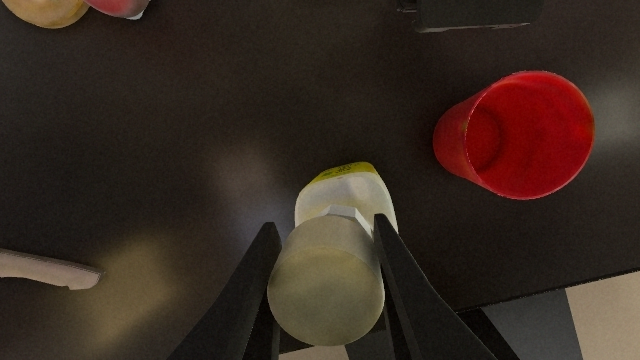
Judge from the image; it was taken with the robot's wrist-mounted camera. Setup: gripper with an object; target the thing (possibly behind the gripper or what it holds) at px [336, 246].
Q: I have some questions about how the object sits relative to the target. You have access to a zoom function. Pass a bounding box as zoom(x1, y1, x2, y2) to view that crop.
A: zoom(230, 180, 400, 350)
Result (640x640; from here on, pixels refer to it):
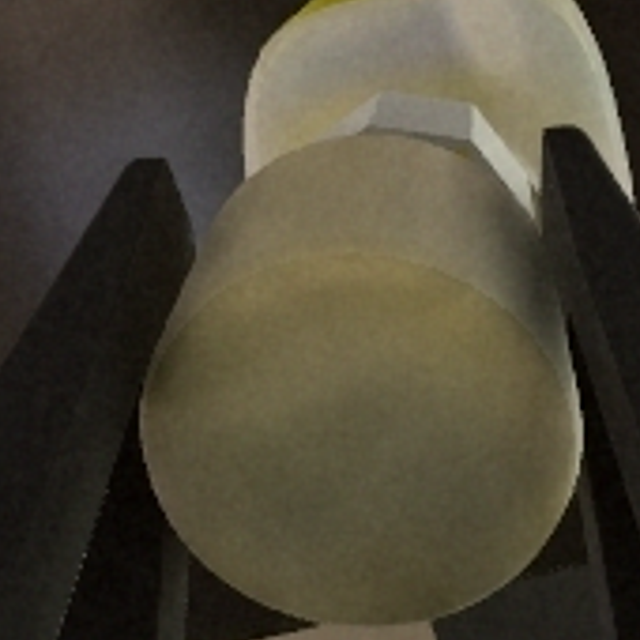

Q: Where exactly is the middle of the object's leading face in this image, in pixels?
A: (372, 304)

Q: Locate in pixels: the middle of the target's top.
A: (402, 251)

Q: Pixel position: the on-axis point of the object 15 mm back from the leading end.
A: (362, 405)

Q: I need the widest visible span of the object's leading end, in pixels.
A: 362

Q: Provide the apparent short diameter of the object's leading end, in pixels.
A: 323

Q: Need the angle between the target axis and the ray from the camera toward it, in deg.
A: 20.9

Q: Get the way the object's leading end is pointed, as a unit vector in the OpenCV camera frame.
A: [0.08, -0.26, 0.96]

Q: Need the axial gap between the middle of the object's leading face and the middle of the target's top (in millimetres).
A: 15.7

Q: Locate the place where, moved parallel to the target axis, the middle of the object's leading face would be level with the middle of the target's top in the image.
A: (385, 244)

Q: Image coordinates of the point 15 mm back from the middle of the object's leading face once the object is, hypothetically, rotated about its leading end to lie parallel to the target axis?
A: (356, 382)

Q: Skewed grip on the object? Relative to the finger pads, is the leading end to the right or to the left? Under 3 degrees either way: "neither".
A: neither

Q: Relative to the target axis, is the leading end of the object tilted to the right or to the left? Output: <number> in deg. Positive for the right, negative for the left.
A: -3.1

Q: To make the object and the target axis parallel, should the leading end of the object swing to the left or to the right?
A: right

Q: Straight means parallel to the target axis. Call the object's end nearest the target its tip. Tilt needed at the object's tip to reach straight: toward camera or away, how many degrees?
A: Away, 7.2°

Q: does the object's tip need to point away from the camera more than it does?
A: yes
